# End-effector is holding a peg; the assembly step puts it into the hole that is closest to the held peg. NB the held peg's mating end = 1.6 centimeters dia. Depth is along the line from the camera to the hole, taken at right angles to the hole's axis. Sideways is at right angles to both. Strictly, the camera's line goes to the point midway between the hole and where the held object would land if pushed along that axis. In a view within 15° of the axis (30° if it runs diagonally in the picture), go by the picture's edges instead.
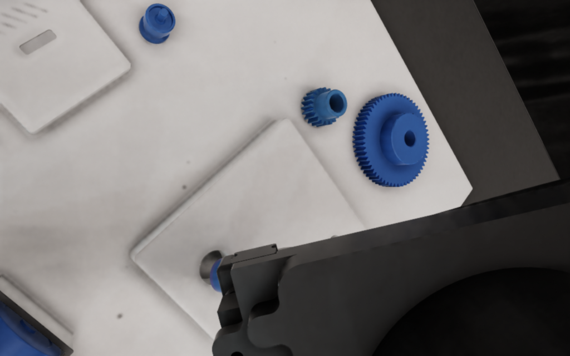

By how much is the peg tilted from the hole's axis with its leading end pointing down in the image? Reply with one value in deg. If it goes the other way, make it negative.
16
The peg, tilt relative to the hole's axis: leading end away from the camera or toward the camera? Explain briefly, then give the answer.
Leading end at (222, 275)
10 mm back along its center line: (236, 276)
If it were straight, that would be at (230, 279)
The difference has a component of 4.8 px away from the camera
At about 1.96 px/mm, that's 4.8 / 1.96 = 2.4 mm
Its back end leans asin(2.4 / 10) = 14° that way, so its leading end points toward the camera
Final answer: toward
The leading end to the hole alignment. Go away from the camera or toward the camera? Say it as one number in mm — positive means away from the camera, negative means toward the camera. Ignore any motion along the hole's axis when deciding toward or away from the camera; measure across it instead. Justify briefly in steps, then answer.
Leading end at (222, 275), hole at (216, 267)
Gap along the axis ≈ 5.8 mm
Pushed straight in, it lands at (217, 272)
Its miss has a component of 3.7 px away from the camera
Scale that way ≈ 1.87 px/mm
Offset = 3.7 / 1.87 = 2.0 mm
Final answer: -2.0
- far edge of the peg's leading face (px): (232, 282)
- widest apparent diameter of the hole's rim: 36 px
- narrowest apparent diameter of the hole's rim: 31 px
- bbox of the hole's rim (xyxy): [199, 250, 232, 285]
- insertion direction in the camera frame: [-0.51, 0.01, 0.86]
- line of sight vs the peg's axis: 42°
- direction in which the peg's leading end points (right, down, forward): [-0.78, 0.10, 0.62]
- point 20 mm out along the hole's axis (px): (232, 276)
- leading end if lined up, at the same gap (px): (220, 270)
